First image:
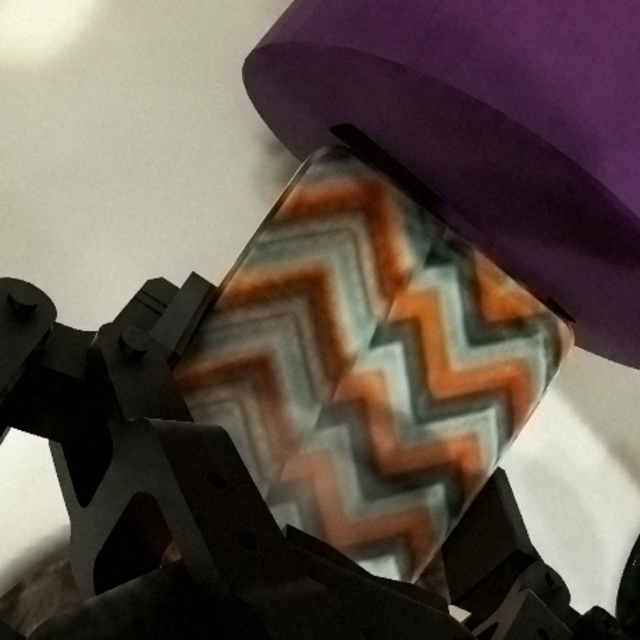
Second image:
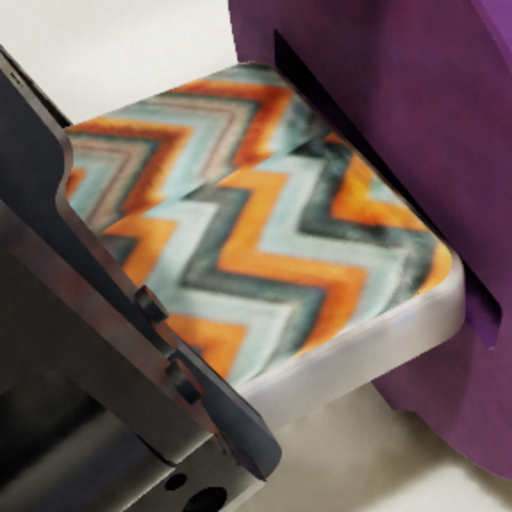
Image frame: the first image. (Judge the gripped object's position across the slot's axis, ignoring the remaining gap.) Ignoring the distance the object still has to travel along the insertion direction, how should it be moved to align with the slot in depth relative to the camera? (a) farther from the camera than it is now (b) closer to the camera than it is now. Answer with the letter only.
a
